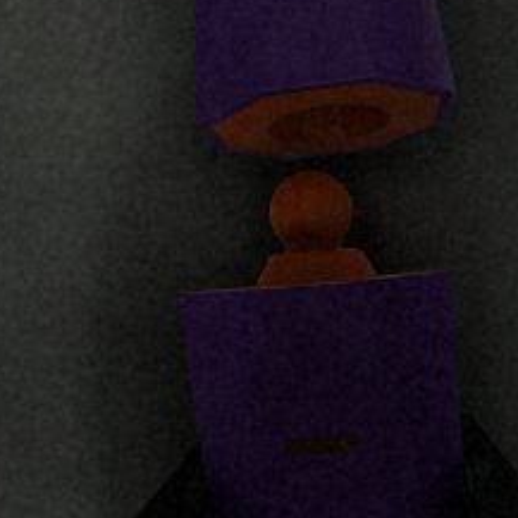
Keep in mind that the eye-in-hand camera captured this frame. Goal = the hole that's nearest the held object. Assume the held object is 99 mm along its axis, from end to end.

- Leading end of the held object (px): [307, 171]
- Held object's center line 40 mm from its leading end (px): [336, 464]
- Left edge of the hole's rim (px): [268, 131]
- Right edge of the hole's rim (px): [389, 117]
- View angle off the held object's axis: 82°

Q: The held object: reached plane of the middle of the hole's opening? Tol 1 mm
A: No
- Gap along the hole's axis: 6.2 mm
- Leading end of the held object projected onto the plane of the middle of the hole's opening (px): [302, 127]

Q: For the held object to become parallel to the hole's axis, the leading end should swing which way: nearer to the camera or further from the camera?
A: Further

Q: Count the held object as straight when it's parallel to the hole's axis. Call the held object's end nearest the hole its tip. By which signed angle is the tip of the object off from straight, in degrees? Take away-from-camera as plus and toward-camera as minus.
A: -4°

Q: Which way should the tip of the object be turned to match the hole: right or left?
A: Left
